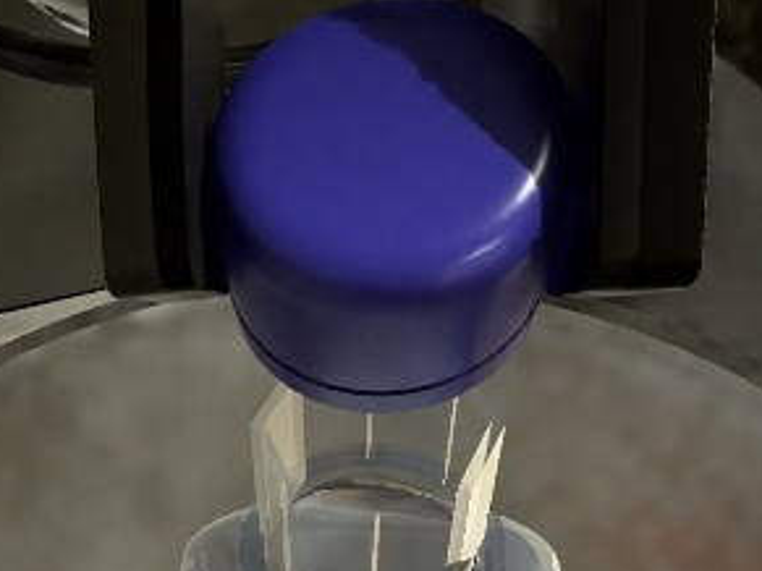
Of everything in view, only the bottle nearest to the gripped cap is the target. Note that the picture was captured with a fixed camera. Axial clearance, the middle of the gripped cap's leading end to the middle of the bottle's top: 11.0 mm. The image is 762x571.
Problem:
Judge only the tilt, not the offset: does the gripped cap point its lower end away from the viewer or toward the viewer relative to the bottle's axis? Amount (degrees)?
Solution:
Away, 23°
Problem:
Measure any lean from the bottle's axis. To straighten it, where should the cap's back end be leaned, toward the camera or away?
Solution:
It should be leaned away from the camera.
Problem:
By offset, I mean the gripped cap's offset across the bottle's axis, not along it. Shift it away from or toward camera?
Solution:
Toward
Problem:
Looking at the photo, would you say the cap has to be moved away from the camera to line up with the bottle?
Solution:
No
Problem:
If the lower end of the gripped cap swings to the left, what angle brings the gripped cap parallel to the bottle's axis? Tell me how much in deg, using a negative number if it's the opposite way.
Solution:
1
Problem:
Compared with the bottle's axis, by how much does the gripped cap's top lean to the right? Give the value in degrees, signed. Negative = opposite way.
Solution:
-1
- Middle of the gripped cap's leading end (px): (383, 273)
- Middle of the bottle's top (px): (374, 424)
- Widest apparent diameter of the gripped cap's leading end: 312 px
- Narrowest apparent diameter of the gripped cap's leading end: 265 px
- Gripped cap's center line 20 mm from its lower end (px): (386, 141)
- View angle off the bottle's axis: 46°
